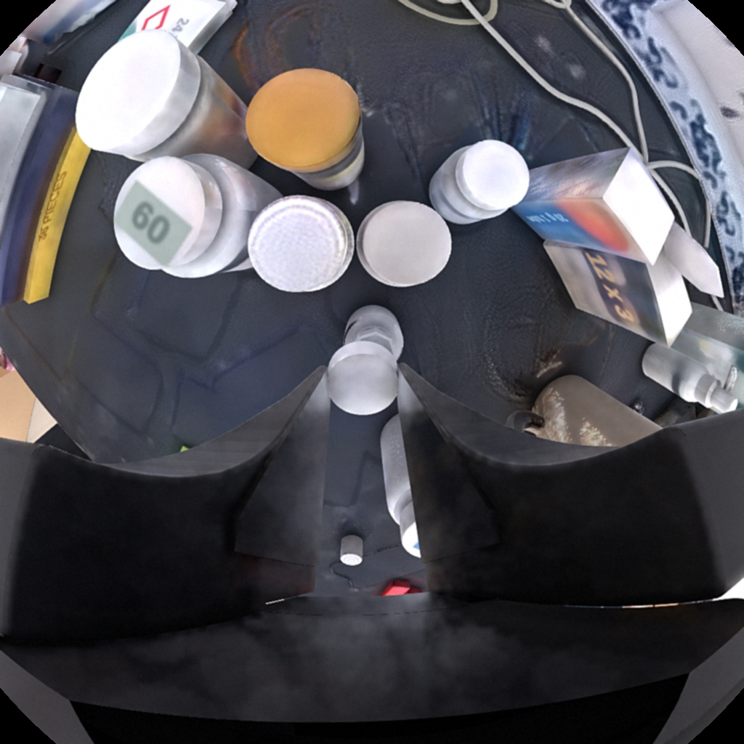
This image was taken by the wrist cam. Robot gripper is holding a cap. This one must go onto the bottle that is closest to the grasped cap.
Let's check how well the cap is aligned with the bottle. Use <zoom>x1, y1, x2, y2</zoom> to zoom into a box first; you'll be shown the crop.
<zoom>300, 250, 470, 420</zoom>
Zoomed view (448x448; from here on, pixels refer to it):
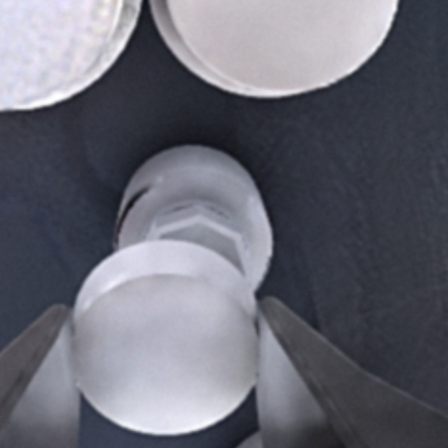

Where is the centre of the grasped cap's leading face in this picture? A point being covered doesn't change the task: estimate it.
[165, 319]

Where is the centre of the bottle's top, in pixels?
[194, 271]

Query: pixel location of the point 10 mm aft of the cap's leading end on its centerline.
[166, 355]

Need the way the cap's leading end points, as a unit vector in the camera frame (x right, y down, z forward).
[-0.03, -0.51, 0.86]

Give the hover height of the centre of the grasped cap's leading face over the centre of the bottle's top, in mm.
34 mm

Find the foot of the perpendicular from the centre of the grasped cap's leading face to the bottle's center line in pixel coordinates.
[201, 348]

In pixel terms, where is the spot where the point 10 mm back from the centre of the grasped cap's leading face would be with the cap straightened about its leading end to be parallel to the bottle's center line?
[165, 347]

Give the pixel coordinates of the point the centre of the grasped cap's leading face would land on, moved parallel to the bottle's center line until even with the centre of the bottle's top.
[166, 247]

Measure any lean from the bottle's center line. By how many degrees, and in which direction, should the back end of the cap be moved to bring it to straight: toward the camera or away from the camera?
8.0°, toward the camera

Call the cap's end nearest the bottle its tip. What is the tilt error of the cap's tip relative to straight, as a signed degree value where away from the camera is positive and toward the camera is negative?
-8.0°

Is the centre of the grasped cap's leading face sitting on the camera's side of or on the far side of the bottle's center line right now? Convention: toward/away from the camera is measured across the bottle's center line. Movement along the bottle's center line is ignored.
Camera's side

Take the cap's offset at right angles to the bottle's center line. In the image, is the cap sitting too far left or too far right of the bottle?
Left

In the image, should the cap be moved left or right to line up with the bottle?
Right
